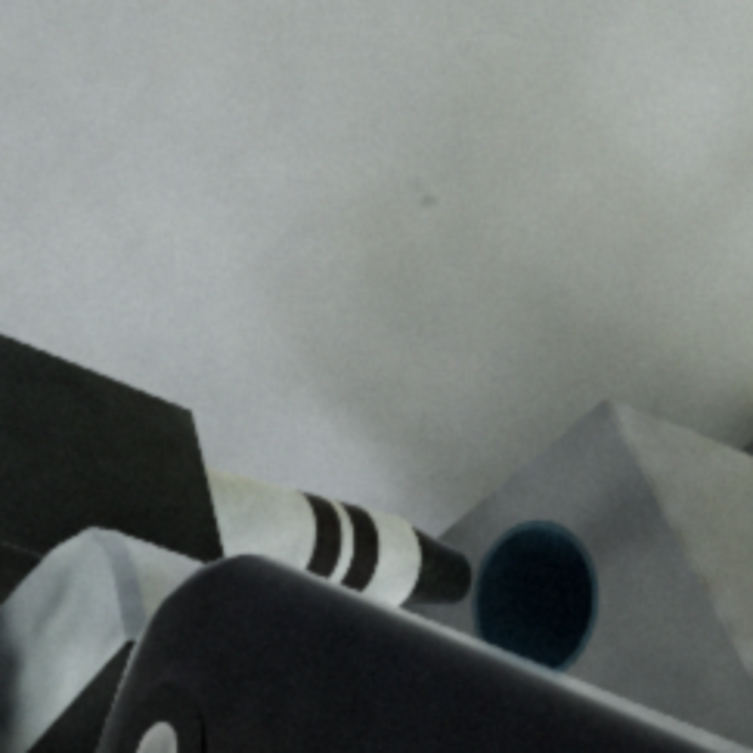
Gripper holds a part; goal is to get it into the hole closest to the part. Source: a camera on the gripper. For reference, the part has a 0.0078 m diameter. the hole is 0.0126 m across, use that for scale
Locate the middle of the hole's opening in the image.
[533, 599]

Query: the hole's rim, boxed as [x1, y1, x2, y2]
[477, 527, 592, 674]

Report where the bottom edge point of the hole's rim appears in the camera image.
[517, 672]

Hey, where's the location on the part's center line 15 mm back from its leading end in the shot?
[331, 549]

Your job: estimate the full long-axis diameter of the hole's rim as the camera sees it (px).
147

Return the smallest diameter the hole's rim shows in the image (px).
114

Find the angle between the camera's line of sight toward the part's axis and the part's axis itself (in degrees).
43

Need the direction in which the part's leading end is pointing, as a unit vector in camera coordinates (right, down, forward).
[0.80, 0.31, 0.51]

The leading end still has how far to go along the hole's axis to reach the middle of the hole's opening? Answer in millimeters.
6.1 mm

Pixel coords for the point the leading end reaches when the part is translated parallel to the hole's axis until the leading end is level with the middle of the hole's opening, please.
[503, 592]

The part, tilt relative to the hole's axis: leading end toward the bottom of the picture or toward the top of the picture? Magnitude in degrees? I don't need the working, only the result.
2 degrees up

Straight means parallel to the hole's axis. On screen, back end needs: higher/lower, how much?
Higher, 2°

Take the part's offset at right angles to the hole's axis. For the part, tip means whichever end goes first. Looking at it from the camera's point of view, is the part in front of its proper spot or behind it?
behind

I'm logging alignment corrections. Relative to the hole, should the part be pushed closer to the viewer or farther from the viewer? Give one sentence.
It should be pushed closer to the viewer.
